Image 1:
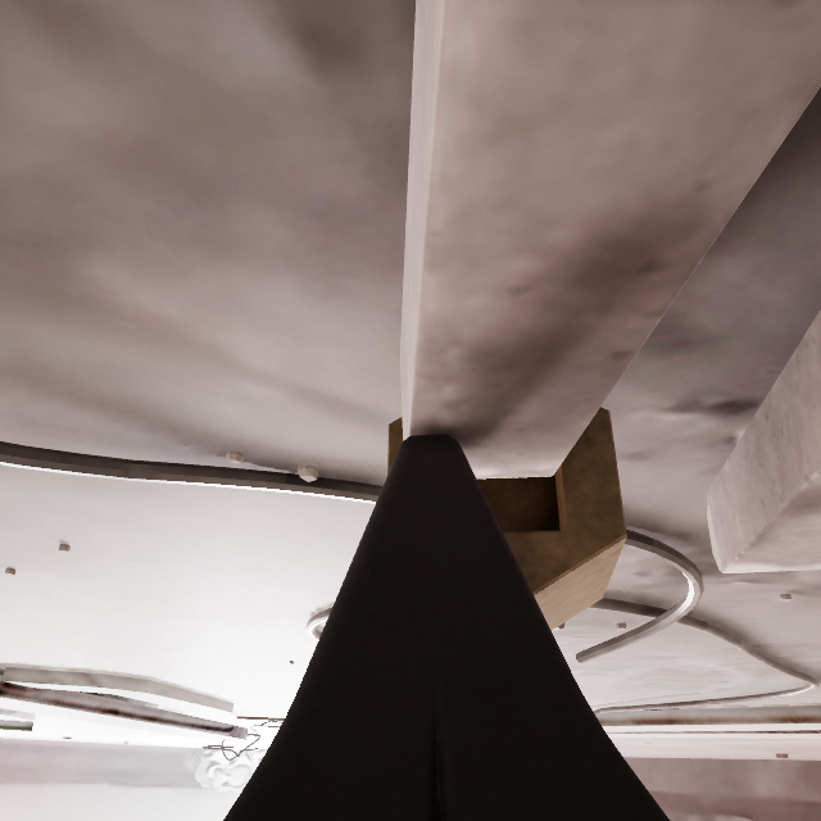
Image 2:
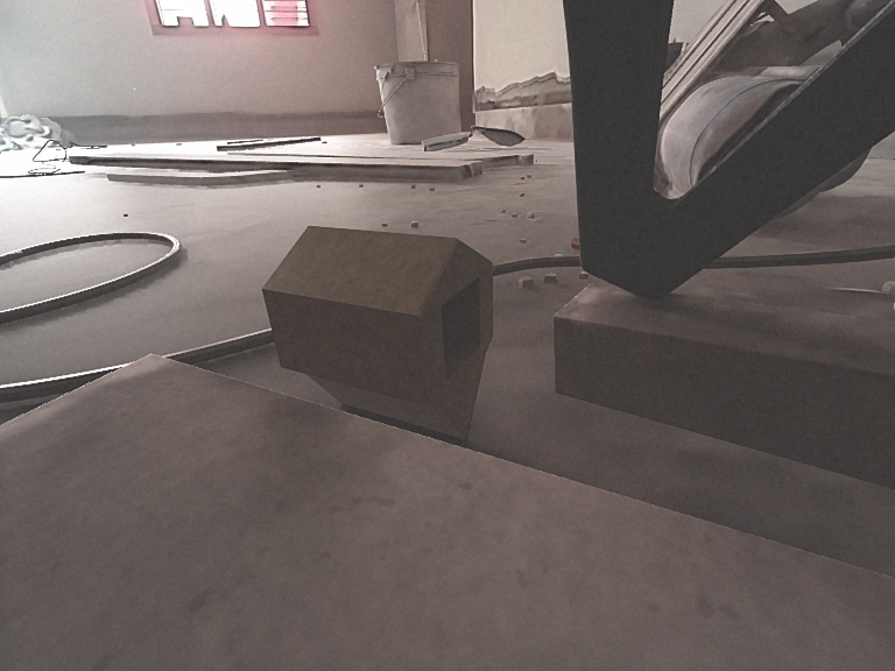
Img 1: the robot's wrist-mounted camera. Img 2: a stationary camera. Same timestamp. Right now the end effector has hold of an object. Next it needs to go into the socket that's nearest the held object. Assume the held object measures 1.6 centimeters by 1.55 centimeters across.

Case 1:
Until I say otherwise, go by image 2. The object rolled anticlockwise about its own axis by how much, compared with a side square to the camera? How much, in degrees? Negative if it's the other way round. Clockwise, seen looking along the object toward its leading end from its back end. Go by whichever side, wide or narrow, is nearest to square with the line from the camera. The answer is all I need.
30

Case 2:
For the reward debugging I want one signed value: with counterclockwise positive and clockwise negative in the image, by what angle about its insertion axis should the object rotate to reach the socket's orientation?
-2°

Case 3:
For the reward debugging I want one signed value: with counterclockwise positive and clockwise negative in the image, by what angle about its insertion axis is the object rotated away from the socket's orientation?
2°

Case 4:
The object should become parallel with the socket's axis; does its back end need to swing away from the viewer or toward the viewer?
Away

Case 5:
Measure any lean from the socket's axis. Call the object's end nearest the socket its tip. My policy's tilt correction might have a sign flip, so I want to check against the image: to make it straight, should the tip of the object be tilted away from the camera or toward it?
The tip should be tilted toward the camera.

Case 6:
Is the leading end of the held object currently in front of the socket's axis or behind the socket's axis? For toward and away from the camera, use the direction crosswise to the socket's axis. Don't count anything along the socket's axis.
Behind

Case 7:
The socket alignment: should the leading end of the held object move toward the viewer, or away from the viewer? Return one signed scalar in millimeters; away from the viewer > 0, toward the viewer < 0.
-1.4

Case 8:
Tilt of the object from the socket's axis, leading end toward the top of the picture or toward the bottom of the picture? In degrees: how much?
2° up

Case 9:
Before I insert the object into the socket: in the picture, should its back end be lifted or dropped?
Lifted

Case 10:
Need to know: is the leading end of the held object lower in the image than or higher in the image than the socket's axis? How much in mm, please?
1.8 mm higher

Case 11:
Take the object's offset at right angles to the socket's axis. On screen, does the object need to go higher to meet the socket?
No
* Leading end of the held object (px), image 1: [474, 413]
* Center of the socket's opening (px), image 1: [499, 475]
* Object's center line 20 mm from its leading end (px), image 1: [501, 320]
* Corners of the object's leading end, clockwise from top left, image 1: [399, 353], [537, 350], [553, 478], [404, 482]
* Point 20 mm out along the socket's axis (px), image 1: [492, 410]
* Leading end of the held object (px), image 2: [571, 336]
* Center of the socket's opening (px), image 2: [463, 327]
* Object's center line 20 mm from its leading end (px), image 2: [690, 360]
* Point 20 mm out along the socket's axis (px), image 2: [561, 344]
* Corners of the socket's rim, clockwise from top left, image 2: [440, 305], [479, 276], [480, 345], [445, 382]
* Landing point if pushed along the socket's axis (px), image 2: [467, 319]
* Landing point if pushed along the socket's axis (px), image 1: [485, 483]

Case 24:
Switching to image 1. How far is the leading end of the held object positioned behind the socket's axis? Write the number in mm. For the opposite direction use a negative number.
-0.8
